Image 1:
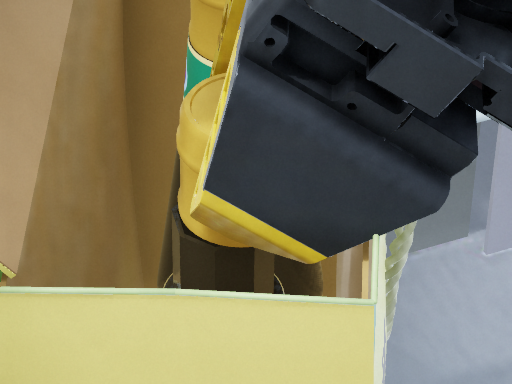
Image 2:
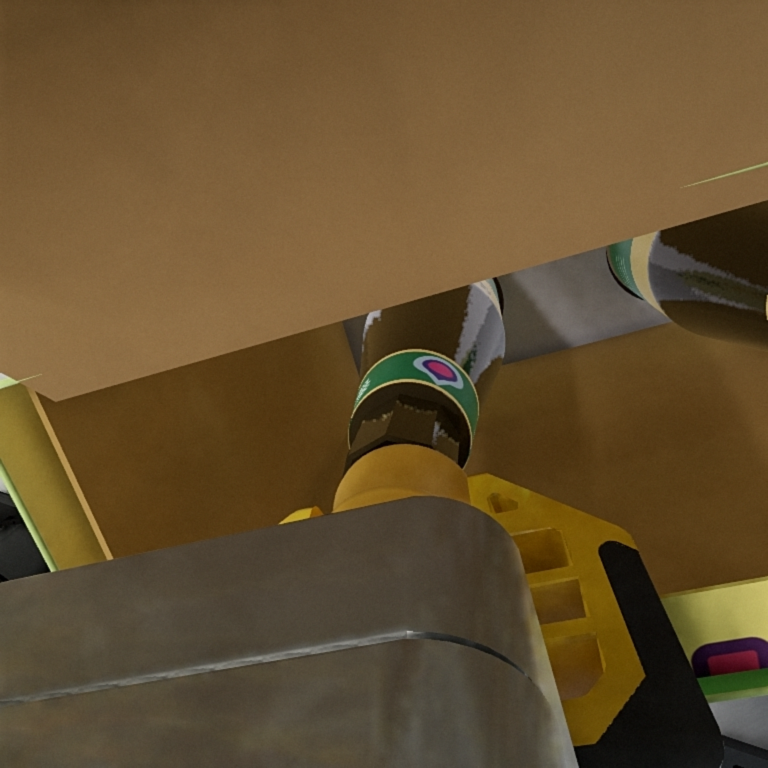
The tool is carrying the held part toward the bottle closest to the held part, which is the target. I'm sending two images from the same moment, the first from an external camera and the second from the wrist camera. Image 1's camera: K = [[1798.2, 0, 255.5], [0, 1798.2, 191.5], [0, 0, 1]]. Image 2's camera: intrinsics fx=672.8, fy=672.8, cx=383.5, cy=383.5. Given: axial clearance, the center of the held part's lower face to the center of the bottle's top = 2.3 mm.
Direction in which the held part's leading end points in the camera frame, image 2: [0.12, -0.29, 0.95]
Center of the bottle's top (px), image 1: (223, 215)

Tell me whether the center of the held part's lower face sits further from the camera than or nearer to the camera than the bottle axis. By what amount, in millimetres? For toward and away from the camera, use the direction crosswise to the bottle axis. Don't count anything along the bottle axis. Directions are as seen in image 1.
Further, 1.3 mm
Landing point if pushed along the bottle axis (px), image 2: (407, 506)
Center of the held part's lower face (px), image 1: (240, 205)
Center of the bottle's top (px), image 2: (396, 490)
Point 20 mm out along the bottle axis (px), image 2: (385, 532)
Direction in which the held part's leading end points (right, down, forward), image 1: [-0.01, 0.76, 0.65]
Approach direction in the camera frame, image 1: [0.00, 0.75, 0.66]
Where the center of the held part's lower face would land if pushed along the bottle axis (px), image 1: (240, 211)
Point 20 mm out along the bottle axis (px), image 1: (223, 158)
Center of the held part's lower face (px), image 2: (407, 510)

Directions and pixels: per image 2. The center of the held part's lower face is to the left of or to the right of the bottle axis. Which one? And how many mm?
Right, 3.5 mm
